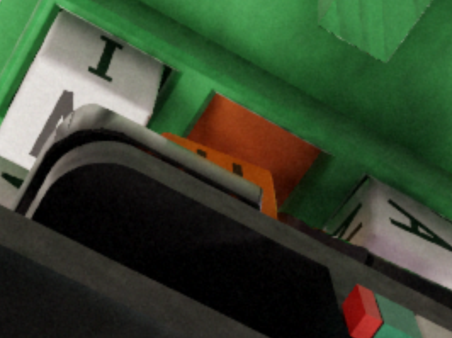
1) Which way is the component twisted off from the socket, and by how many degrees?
Counterclockwise, 7°

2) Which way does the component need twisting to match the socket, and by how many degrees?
Clockwise, 7°

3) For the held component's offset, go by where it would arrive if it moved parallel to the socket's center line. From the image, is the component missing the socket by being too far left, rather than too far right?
Yes

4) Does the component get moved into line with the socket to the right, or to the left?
right

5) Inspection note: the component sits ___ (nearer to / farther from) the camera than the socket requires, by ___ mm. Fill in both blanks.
Farther from, 1 mm

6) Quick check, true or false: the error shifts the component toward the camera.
False

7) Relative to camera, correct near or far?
Near

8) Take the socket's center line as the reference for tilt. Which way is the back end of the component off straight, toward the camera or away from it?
Toward the camera, by 6°.

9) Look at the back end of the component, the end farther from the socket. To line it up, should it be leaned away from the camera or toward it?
Away

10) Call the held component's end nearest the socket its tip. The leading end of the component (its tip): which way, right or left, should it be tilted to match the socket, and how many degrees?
Right, 5°
